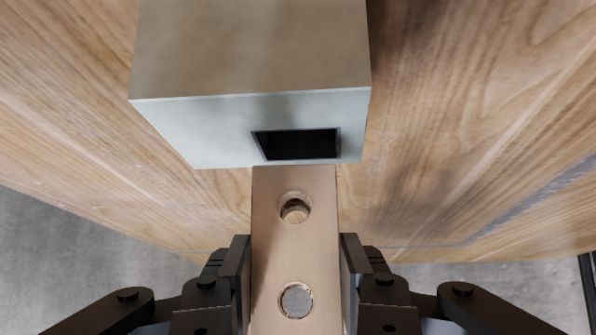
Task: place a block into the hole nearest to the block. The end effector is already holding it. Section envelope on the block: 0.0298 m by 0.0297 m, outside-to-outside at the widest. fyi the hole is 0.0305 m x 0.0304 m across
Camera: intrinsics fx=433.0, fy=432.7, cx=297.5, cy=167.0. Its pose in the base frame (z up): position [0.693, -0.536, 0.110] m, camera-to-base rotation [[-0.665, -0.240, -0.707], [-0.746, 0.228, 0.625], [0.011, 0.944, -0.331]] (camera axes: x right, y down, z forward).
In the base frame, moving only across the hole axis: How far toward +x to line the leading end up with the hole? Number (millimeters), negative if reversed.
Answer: -2.2
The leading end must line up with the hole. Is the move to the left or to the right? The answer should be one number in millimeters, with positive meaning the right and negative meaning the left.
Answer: 1.6
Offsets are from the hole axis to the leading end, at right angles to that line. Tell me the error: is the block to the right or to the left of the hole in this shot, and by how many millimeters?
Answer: To the left, 1.6 millimeters
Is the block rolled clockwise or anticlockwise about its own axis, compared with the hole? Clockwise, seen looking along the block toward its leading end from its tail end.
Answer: Clockwise
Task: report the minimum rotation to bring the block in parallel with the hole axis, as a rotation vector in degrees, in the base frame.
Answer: [0, 1, 0]
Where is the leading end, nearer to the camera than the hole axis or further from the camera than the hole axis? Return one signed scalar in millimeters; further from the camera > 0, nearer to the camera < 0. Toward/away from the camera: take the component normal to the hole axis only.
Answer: -1.5
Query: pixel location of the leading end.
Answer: (295, 176)
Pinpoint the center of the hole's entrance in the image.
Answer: (299, 146)
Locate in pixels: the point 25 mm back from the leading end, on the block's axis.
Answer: (296, 241)
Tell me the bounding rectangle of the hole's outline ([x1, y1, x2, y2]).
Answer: [254, 128, 337, 160]
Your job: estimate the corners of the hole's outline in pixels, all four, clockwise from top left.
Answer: (254, 132), (337, 128), (337, 157), (267, 160)
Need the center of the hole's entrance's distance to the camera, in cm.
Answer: 17.2 cm
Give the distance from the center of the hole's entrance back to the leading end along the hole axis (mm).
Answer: 13.2
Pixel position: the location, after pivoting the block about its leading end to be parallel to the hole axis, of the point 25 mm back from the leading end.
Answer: (295, 241)
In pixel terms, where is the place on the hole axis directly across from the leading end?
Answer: (299, 177)
